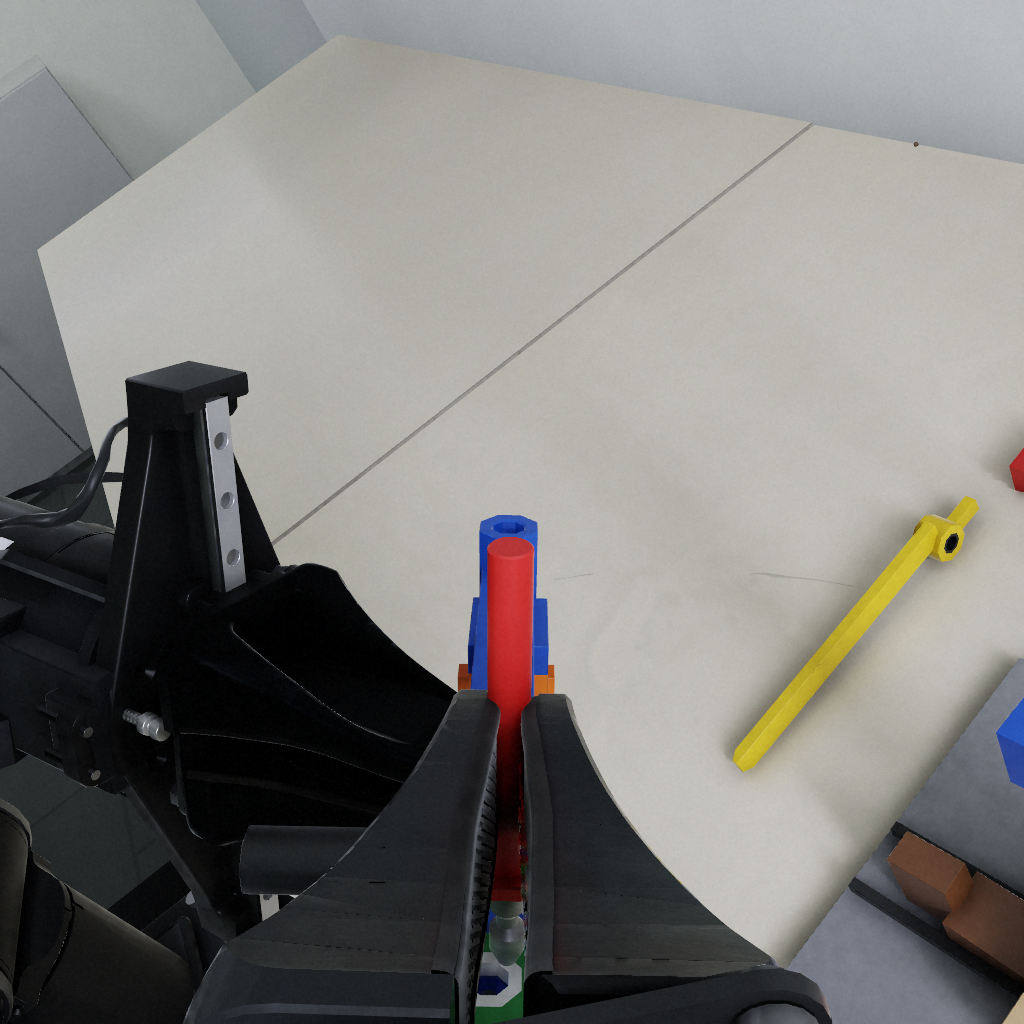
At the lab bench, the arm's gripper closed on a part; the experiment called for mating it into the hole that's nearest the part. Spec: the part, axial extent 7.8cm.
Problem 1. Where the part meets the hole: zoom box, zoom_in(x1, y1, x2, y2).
zoom_in(350, 804, 570, 1024)
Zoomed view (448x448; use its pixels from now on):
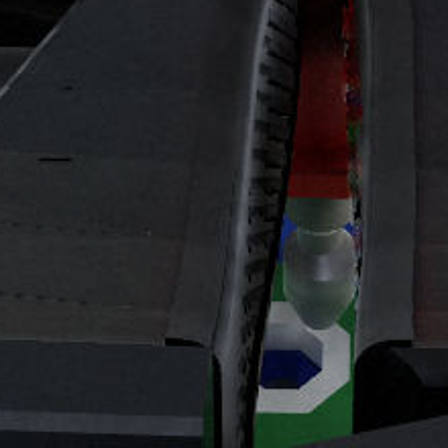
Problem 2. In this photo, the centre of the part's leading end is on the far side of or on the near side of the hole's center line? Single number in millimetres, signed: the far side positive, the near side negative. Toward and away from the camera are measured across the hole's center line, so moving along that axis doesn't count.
+2
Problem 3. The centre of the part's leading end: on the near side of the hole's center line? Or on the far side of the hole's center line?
Far side
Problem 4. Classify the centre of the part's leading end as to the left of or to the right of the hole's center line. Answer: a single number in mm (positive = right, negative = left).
+3
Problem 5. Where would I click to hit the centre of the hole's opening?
(282, 356)
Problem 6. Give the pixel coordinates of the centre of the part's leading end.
(319, 316)
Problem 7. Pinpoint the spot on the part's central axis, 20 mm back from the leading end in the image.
(321, 133)
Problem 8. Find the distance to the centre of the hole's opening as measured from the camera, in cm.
19.3 cm
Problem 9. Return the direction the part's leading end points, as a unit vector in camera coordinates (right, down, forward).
[-0.01, 0.90, 0.43]
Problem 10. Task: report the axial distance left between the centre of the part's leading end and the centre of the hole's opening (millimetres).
3
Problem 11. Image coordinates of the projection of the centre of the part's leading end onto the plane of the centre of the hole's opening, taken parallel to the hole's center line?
(318, 340)
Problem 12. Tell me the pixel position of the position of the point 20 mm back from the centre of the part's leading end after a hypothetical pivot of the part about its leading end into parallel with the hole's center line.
(323, 131)
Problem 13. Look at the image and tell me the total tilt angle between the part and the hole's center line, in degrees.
1
